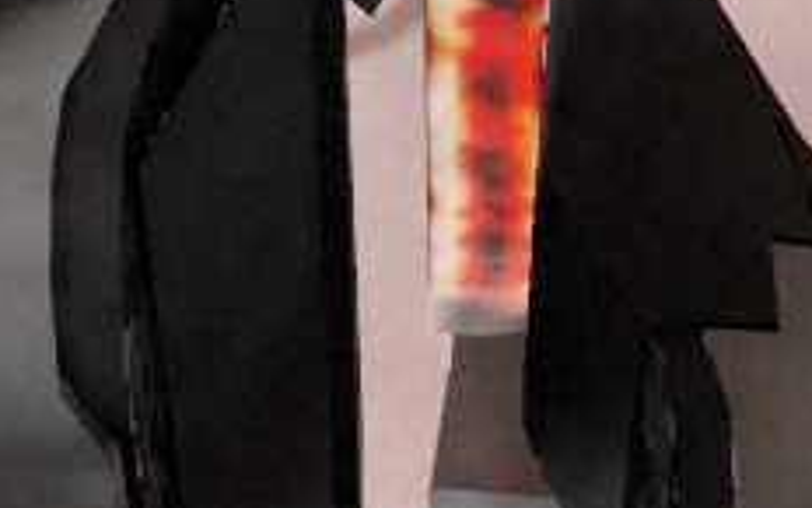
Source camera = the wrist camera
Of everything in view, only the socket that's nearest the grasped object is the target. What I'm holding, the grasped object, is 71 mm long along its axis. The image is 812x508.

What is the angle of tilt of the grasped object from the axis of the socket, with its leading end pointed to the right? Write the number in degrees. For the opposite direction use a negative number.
0

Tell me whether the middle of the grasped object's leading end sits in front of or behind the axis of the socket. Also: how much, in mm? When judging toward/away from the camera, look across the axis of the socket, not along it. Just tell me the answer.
in front, 1.7 mm

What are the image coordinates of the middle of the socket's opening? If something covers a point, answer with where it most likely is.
(593,388)

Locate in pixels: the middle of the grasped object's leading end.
(481,329)

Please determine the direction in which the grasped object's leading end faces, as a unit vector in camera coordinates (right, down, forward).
[0.02, 0.70, 0.71]

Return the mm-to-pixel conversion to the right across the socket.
15.6

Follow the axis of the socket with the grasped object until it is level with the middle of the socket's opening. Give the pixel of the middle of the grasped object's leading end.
(481,405)

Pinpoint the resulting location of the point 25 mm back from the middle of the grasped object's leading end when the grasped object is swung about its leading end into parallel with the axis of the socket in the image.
(481,31)
